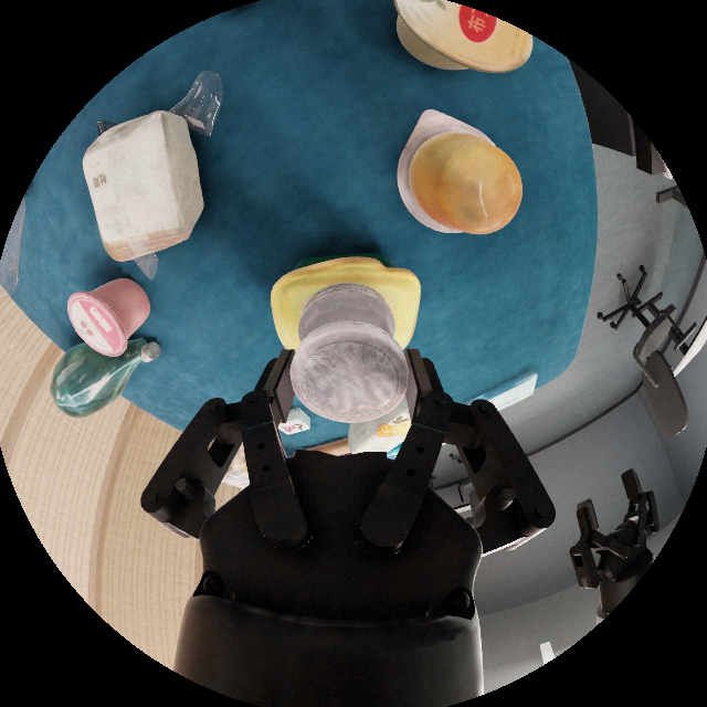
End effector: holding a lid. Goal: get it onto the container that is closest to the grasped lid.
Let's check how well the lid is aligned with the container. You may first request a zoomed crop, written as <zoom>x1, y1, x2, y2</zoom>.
<zoom>280, 270, 480, 470</zoom>
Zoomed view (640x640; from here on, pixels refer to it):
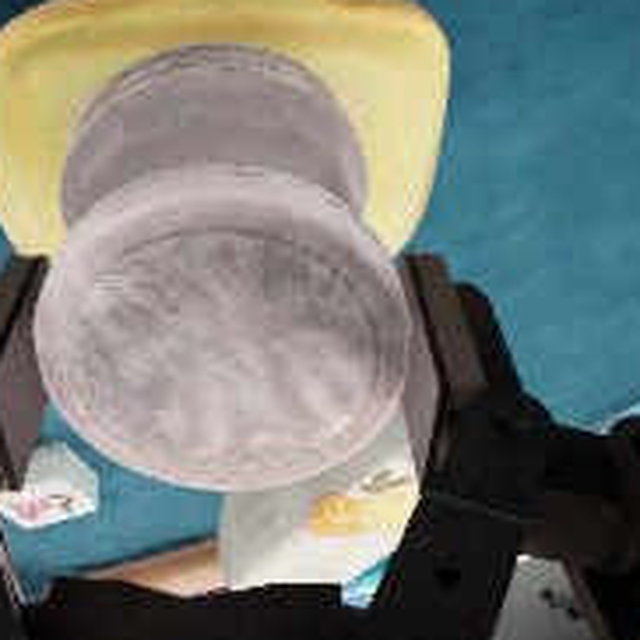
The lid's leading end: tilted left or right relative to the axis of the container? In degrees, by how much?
Right, 5°
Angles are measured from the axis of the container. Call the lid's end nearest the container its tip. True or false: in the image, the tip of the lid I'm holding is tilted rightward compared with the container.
True
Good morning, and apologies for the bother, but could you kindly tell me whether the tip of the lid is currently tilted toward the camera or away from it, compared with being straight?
Away
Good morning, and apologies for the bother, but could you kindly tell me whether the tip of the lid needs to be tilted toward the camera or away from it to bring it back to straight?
Toward
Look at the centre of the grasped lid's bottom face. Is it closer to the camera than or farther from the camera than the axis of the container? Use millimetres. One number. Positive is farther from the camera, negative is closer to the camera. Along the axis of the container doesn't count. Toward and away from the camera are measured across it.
-0.9
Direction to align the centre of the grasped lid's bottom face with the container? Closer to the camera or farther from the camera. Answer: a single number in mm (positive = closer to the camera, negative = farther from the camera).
-0.9
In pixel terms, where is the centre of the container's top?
(218, 232)
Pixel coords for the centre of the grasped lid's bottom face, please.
(223, 329)
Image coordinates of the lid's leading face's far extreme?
(231, 456)
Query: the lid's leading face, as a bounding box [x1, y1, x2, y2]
[45, 163, 404, 455]
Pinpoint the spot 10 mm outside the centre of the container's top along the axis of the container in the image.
(221, 270)
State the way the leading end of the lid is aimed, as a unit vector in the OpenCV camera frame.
[0.03, -0.54, 0.84]
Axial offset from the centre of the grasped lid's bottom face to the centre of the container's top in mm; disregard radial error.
24.5 mm
